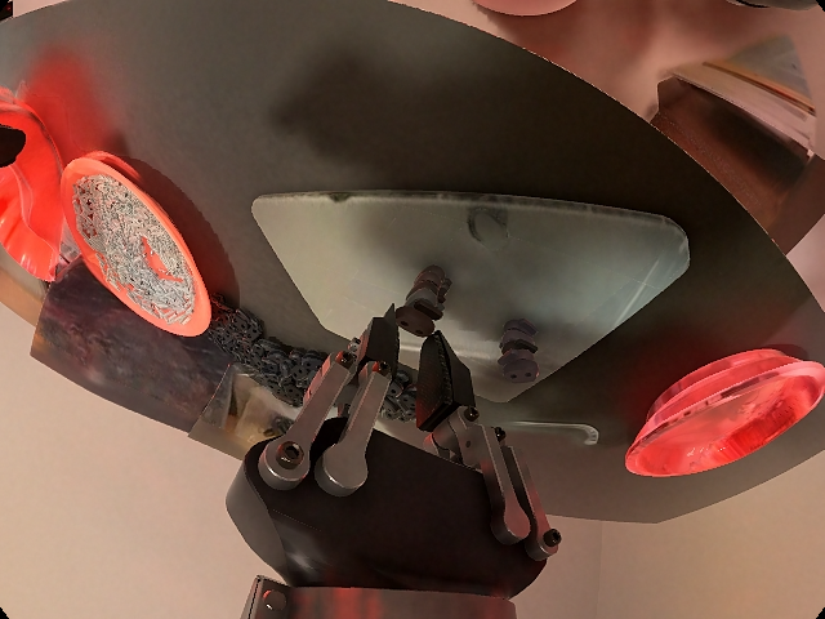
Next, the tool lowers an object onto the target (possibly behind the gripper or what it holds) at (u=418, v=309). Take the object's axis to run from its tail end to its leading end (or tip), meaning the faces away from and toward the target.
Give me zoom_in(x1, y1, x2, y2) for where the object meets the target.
zoom_in(340, 250, 470, 380)
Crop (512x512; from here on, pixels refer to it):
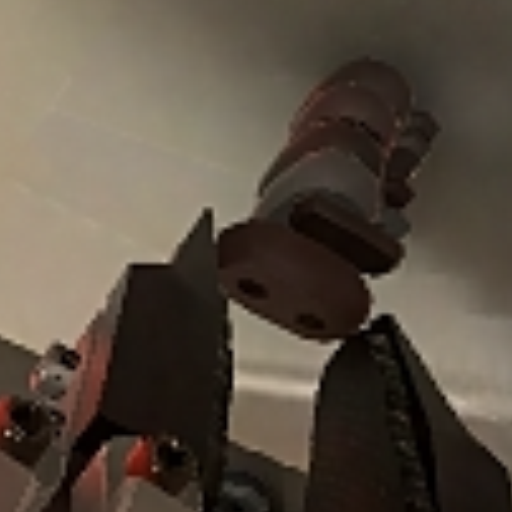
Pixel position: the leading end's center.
[298, 258]
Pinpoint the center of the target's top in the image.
[308, 233]
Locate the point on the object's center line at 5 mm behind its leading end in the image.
[286, 291]
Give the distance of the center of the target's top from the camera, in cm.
18.5 cm
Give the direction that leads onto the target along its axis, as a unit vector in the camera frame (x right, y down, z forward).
[0.20, -0.71, 0.67]
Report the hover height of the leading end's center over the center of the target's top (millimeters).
7.0 mm
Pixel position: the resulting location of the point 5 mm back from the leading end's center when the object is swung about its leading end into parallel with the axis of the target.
[291, 287]
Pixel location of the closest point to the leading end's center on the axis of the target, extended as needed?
[298, 271]
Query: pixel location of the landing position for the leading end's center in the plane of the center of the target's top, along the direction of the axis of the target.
[308, 220]
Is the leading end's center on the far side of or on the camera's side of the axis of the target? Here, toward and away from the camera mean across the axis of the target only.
Camera's side
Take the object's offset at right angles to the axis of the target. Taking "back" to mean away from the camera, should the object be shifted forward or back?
back
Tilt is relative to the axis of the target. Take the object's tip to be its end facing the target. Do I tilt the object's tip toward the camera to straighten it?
No.
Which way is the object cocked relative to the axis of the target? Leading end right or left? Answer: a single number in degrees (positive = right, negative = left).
4.6
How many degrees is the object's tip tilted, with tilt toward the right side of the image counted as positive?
4.6°
